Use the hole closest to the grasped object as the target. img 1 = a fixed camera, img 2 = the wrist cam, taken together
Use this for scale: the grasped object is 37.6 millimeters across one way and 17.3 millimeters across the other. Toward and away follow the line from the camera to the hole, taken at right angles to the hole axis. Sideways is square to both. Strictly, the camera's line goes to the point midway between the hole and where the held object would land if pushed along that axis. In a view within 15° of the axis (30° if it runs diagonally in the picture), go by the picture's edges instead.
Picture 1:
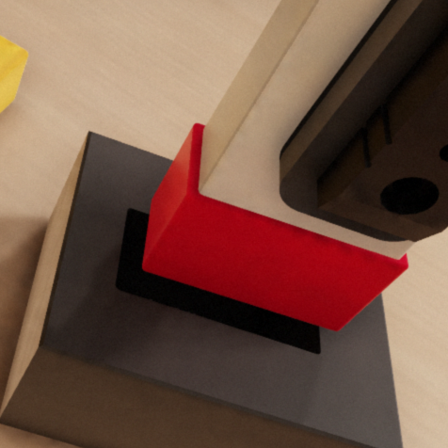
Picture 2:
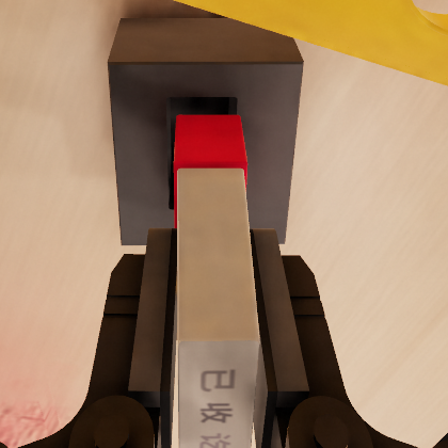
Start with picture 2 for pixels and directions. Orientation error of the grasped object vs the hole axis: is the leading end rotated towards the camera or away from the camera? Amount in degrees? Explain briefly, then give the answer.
If it were straight, the grasped object would be seen about 39° from end-on
It's seen about 38° from end-on
Its back end leans 39 - 38 = 1° towards the camera, so its leading end points away from the camera
=> Away, 1°

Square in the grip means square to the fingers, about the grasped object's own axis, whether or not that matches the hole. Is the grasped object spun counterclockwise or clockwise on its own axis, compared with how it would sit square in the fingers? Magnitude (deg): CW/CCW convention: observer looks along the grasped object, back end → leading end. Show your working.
Across its leading end, its midline runs from (176, 170) to (237, 170)
Square in the fingers, that would run from (176, 170) to (237, 171)
So it's rolled about 1° counterclockwise
=> Counterclockwise, 1°

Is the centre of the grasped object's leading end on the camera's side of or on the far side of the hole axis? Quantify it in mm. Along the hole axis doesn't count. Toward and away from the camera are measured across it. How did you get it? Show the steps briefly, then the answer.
Picture 2: leading end at (207, 170), hole at (201, 156)
Picture 1: leading end at (242, 264), hole at (221, 279)
Let g be the gap along the axis, d the offset away from picture 2's camera, and s the offset to the right in picture 2
s ≈ 1.5 mm
In picture 2 it looks 4.1 mm out along the axis: 0.61 g + 0.79 d - 0.01 s = 4.1
In picture 1 it looks 1.2 mm across the axis (right is positive): 0.86 d - 0.51 s = 1.2
Solving: g = 3.8 mm, d = 2.3 mm
=> Far side, 2.3 mm

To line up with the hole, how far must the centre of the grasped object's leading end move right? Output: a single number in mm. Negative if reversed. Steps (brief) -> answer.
Leading end at (207, 170), hole at (201, 156)
Gap along the axis ≈ 3.7 mm
Pushed straight in, it lands at (206, 162)
Its miss has a component of 5.3 px right
Scale that way ≈ 3.46 px/mm
Offset = 5.3 / 3.46 = 1.5 mm
=> -1.5
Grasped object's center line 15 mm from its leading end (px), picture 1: (281, 215)
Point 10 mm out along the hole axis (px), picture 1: (247, 248)
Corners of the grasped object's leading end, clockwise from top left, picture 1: (150, 199), (332, 258), (338, 334), (140, 271)
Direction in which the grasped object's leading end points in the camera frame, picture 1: [-0.28, 0.60, 0.75]
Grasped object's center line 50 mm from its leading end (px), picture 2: (213, 332)
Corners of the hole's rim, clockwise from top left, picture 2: (166, 97), (237, 96), (232, 209), (168, 209)
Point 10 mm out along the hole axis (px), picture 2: (202, 179)
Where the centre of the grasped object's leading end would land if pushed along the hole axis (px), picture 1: (232, 275)

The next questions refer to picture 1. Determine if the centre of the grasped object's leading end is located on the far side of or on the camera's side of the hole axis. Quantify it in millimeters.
Far side, 2.5 mm

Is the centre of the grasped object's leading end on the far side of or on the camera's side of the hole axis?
Far side

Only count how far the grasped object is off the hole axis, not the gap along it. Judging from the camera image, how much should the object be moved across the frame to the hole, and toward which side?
1.2 mm toward the left
